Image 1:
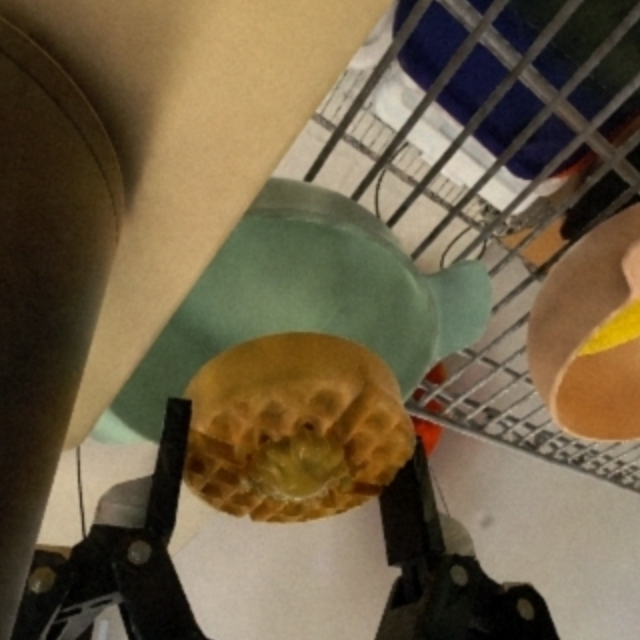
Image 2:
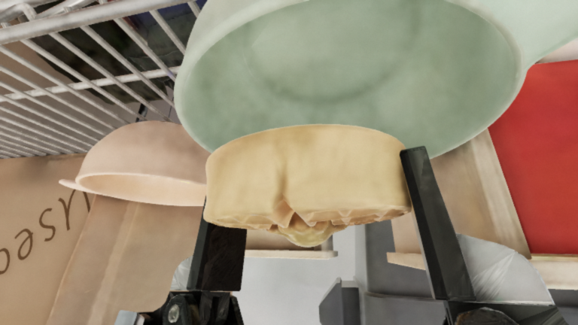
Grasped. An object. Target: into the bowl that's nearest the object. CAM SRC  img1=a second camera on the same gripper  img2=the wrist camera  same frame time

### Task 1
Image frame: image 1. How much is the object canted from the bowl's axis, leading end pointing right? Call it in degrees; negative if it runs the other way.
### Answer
0

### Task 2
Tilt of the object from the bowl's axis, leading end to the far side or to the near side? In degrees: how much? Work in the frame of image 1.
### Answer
far side, 4°

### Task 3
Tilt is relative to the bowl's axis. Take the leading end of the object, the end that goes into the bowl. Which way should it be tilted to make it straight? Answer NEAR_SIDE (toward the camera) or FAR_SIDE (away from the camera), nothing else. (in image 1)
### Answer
NEAR_SIDE

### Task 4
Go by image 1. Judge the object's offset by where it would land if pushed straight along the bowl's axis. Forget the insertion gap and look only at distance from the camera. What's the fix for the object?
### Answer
Move it toward the camera.

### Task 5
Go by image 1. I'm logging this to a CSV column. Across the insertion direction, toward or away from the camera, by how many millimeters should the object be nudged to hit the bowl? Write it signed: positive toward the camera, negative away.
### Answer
8.1
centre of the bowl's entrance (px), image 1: (266, 371)
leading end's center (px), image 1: (290, 411)
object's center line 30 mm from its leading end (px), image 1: (302, 489)
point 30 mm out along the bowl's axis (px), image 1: (273, 444)
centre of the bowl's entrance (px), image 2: (328, 136)
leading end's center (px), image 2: (303, 164)
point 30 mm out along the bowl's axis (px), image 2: (332, 208)
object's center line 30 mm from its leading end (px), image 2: (308, 243)
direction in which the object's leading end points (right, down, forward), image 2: [-0.04, -0.95, 0.32]
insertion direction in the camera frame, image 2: [0.01, -0.93, 0.36]
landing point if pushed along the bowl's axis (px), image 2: (303, 136)
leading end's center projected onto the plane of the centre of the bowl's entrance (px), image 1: (286, 384)
